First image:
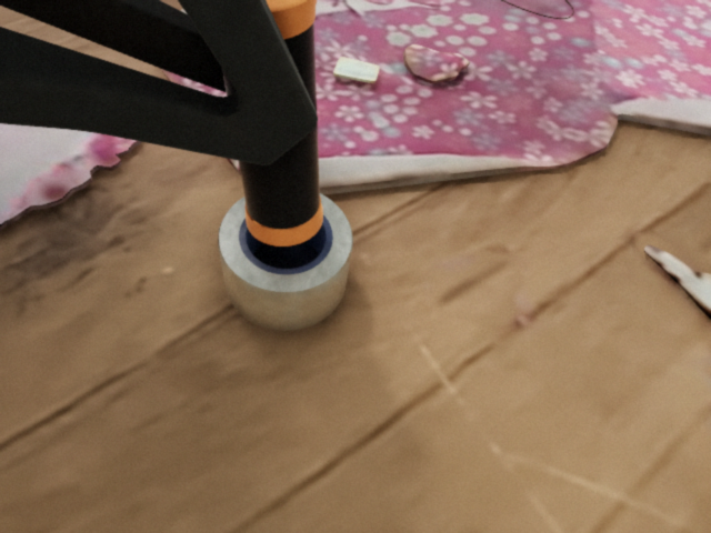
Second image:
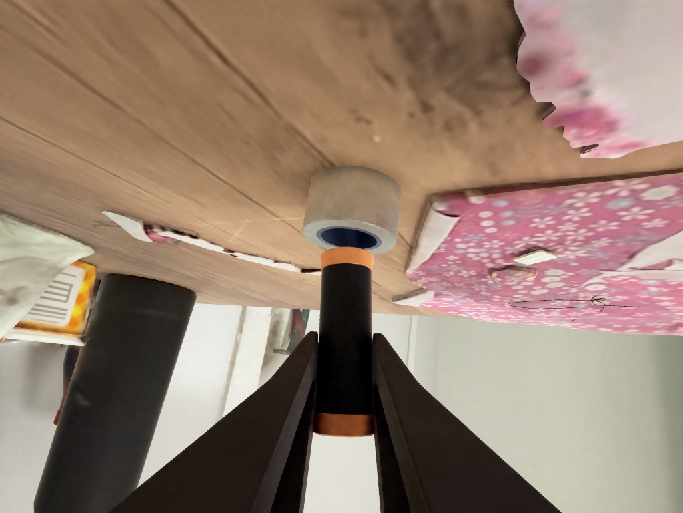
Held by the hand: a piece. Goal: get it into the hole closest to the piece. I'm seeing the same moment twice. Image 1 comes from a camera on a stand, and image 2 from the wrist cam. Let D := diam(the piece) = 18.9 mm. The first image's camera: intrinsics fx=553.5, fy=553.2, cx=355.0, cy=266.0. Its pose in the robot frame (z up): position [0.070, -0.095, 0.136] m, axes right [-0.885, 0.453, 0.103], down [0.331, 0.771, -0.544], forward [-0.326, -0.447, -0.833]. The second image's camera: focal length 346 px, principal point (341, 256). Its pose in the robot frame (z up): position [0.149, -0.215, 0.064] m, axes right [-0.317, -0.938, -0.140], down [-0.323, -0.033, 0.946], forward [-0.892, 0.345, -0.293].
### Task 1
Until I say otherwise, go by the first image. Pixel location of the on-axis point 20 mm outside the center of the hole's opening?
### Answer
(286, 183)
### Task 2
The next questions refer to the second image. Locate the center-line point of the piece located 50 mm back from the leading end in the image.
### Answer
(344, 407)
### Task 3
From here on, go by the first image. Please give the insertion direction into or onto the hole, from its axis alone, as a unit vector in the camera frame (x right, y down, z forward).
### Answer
[-0.10, 0.54, 0.83]
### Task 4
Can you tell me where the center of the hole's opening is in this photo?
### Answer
(286, 235)
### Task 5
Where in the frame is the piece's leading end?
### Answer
(284, 219)
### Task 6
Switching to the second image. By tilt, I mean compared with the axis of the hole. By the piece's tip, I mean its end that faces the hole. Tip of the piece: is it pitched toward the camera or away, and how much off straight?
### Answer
Away, 4°
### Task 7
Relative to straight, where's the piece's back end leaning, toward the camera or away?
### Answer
It's leaning toward the camera.
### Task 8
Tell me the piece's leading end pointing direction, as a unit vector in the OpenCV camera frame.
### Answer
[0.02, -0.94, 0.35]
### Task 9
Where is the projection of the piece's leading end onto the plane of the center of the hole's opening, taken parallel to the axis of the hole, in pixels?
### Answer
(349, 239)
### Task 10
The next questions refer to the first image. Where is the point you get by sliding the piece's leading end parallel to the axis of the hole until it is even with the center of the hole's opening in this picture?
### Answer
(285, 234)
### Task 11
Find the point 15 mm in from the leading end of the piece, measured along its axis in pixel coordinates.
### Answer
(280, 172)
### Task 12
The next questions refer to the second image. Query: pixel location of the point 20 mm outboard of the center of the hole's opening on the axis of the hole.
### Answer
(341, 292)
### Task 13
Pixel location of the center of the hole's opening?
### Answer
(348, 239)
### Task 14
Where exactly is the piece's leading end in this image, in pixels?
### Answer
(346, 256)
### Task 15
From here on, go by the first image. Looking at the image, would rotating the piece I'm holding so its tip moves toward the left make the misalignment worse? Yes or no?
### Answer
No
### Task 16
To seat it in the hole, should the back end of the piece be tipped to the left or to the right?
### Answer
right
